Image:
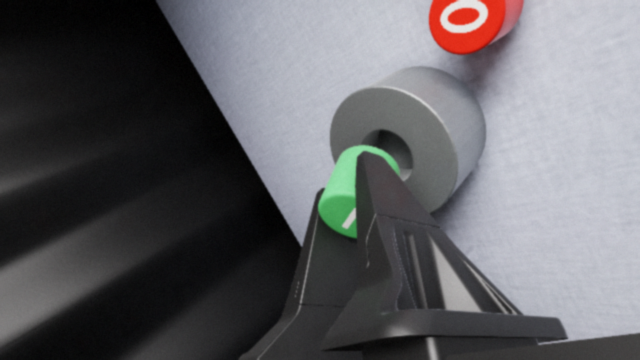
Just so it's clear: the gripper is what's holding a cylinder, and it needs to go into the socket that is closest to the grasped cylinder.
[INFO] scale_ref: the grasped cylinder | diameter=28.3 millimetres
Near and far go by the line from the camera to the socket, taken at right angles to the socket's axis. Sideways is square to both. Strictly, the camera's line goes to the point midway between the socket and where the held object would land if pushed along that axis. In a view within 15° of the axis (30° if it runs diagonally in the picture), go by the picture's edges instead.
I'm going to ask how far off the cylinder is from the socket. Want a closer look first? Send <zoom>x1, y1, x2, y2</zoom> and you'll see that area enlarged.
<zoom>280, 100, 440, 260</zoom>
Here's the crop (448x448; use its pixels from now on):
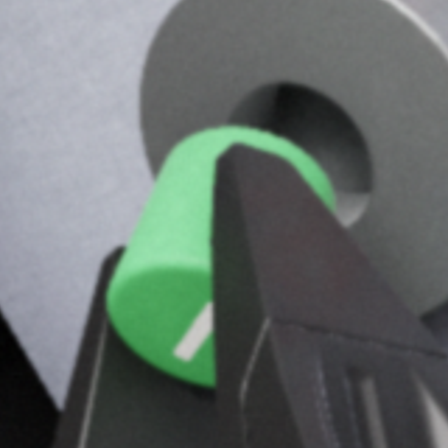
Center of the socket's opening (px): [295, 160]
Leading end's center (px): [248, 192]
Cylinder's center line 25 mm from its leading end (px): [206, 309]
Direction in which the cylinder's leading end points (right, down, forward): [0.33, -0.69, 0.64]
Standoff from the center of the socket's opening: 0.020 m
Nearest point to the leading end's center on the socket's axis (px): [233, 210]
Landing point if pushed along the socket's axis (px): [310, 143]

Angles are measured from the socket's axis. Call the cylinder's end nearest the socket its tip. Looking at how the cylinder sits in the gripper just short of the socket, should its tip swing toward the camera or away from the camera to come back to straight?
Its tip should swing 1.9° toward the camera.

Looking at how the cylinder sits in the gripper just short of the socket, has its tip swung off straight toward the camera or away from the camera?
Its tip has swung 1.9° away from the camera.

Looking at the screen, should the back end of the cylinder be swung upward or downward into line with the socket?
upward

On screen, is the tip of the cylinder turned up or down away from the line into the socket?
up

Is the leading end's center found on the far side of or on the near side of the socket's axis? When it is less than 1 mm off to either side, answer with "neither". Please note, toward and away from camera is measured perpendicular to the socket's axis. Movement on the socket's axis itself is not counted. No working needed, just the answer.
Near side

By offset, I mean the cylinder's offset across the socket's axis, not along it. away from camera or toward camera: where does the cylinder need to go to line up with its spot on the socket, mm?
away from camera, 5 mm
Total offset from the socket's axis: 0.005 m
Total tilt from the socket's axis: 22.4 degrees
